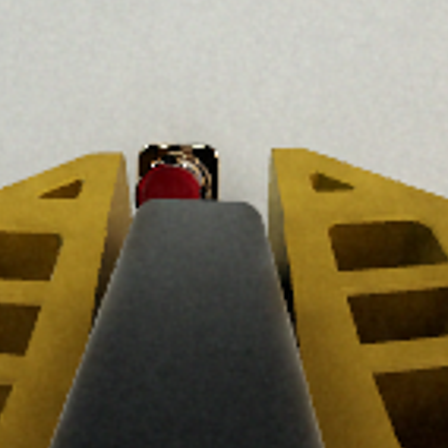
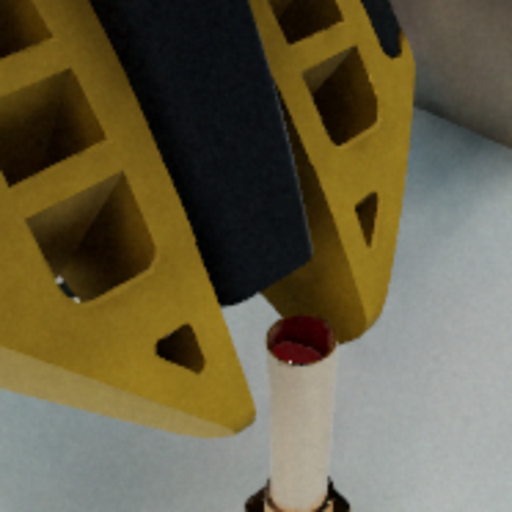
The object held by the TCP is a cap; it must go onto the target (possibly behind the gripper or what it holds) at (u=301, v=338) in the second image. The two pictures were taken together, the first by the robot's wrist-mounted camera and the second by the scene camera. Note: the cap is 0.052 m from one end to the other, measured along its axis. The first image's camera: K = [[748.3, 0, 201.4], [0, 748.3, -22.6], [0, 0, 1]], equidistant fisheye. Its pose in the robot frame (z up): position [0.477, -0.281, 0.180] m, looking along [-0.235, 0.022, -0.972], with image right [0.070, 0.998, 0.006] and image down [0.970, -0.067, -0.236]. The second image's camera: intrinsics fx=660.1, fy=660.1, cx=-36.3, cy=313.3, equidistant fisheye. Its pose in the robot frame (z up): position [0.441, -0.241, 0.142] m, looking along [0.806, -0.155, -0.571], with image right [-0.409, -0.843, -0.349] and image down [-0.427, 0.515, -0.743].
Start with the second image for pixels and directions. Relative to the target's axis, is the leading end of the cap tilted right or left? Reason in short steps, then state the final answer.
Leading end at [237, 263]
30 mm back along its center line: [160, 13]
If it were straight, that would be at [191, 15]
The difference has a component of 33.6 px left
At about 9.89 px/mm, that's 33.6 / 9.89 = 3.4 mm
Its tail end leans asin(3.4 / 30) = 7° that way, so its leading end points right
=> right
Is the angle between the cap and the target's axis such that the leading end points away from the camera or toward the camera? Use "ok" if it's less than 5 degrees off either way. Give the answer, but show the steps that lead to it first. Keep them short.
If it were straight, the cap would be seen about 53° from end-on
It's seen about 62° from end-on
Its tail end leans 62 - 53 = 9° away from the camera, so its leading end points toward the camera
=> toward
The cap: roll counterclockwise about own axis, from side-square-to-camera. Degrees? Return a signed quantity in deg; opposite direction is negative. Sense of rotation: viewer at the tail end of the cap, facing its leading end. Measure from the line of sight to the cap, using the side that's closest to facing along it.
31
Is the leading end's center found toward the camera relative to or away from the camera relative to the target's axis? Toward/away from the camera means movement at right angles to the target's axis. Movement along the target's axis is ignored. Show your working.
Leading end at [237, 263], target at [301, 338]
Gap along the axis ≈ 9.7 mm
Pushed straight on, it lands at [244, 324]
Its miss has a component of 17.9 px away from the camera
Scale that way ≈ 5.55 px/mm
Offset = 17.9 / 5.55 = 3.2 mm
=> away
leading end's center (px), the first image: [197, 261]
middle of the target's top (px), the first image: [170, 196]
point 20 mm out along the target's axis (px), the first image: [162, 206]
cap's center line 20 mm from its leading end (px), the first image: [193, 333]
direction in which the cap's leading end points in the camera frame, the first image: [0.01, 0.04, 1.00]
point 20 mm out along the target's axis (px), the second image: [293, 197]
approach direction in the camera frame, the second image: [0.35, 0.74, 0.57]
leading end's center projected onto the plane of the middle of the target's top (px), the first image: [197, 250]
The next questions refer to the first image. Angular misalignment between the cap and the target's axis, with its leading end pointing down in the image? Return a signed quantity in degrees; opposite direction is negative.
-11
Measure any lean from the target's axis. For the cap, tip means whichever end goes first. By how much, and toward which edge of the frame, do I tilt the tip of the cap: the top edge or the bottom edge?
11° toward the bottom edge
